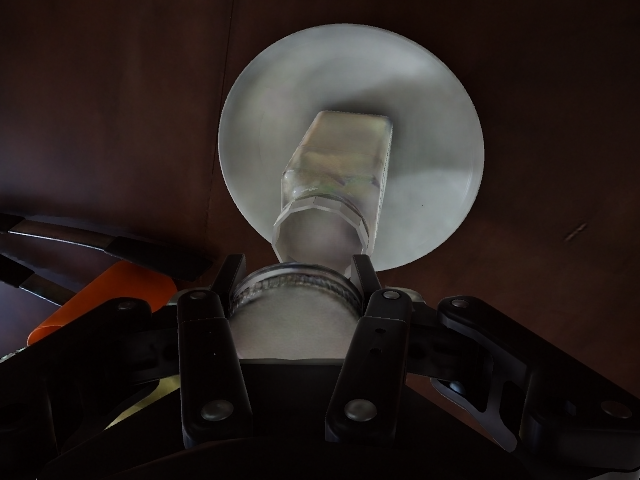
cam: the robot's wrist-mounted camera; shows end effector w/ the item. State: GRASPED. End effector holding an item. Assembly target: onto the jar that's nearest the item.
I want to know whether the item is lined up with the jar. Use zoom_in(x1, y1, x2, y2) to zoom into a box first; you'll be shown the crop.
zoom_in(220, 150, 500, 430)
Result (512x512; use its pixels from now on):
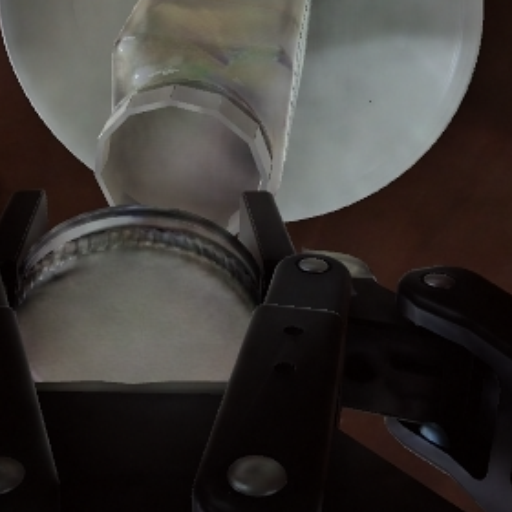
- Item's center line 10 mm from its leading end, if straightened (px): [126, 342]
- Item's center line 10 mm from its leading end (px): [138, 343]
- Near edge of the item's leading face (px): [172, 205]
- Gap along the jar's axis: 40 mm
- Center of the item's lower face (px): [140, 301]
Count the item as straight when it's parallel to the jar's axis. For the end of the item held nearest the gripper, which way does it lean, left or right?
right
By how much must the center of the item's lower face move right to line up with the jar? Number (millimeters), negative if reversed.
-1
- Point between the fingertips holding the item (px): [142, 228]
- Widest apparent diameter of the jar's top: 175 px
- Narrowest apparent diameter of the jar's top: 140 px
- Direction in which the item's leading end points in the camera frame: [0.00, -0.57, 0.82]
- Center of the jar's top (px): [179, 177]
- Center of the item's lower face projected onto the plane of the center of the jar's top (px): [183, 172]
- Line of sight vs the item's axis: 44.2 degrees
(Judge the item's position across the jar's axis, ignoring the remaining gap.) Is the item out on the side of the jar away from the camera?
No
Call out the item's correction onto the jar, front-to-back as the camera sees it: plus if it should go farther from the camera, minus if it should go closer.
+2 mm
